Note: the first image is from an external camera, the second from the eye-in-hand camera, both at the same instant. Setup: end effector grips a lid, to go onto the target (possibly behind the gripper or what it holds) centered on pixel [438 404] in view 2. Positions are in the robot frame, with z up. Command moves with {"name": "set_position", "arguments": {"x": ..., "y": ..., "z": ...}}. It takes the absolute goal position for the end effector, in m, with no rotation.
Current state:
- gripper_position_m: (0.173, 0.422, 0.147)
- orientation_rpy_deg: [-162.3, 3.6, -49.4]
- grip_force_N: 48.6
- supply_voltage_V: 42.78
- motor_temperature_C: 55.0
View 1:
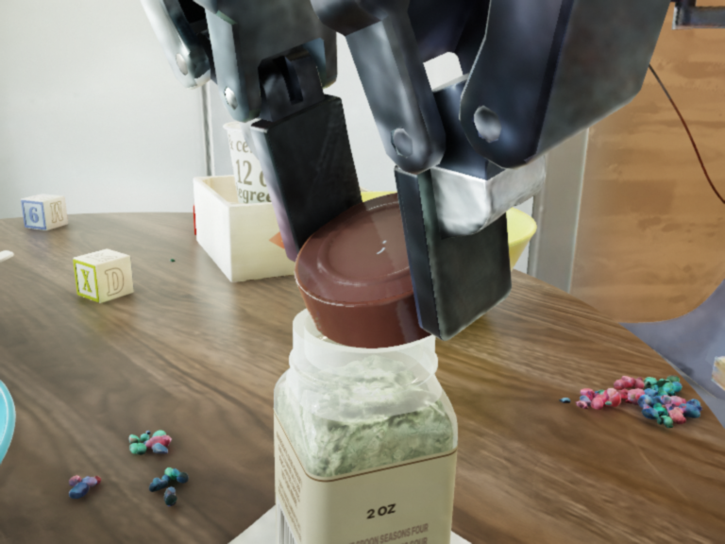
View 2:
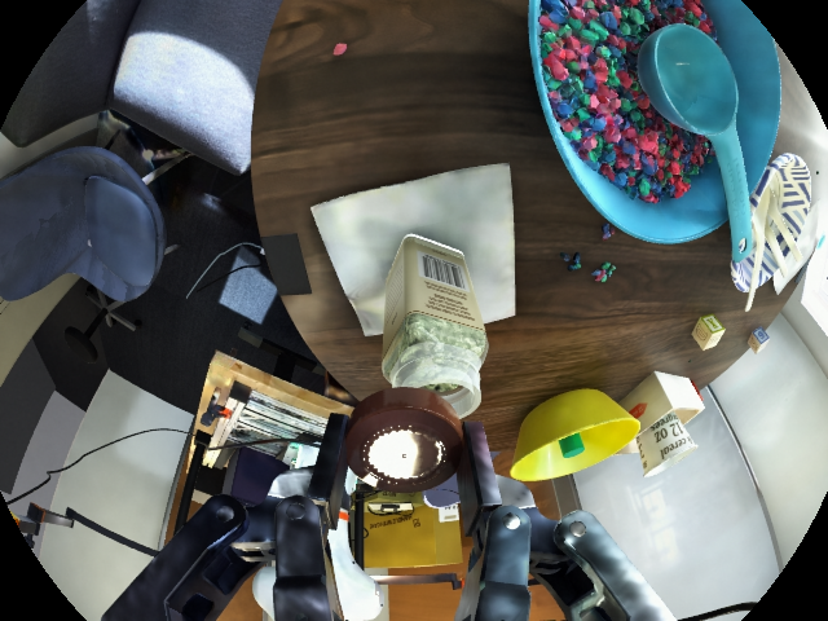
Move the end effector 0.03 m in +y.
{"name": "set_position", "arguments": {"x": 0.173, "y": 0.452, "z": 0.147}}
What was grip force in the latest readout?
48.6 N
